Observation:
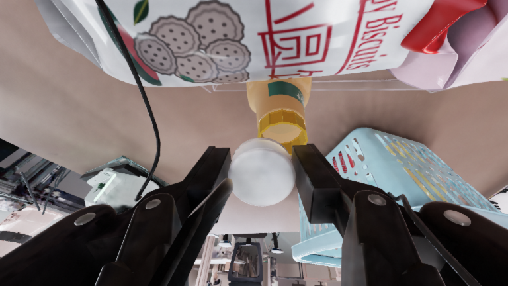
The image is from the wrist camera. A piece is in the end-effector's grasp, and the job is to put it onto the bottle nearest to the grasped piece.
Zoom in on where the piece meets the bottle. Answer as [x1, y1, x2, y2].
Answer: [190, 90, 340, 240]
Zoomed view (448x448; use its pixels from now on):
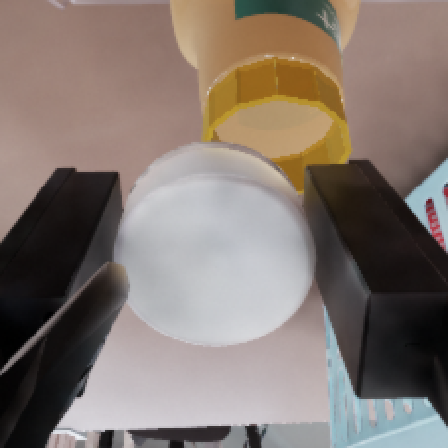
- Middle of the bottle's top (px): (275, 152)
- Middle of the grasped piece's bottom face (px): (213, 224)
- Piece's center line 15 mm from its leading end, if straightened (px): (210, 286)
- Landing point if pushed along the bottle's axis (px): (214, 178)
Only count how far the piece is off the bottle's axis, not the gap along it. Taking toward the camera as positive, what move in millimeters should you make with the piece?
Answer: 8.5 mm
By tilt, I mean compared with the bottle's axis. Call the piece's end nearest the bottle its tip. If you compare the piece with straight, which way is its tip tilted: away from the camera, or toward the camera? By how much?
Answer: Away from the camera, 26.2 degrees
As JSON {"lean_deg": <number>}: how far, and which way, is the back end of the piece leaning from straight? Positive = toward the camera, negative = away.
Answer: {"lean_deg": 26.2}
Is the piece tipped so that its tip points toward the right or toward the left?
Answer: Its tip points toward the left.
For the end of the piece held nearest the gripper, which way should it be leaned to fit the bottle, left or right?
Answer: left
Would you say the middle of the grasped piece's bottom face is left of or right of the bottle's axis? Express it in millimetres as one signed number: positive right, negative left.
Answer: -14.1
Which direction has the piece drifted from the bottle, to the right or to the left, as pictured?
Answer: It has drifted to the left.
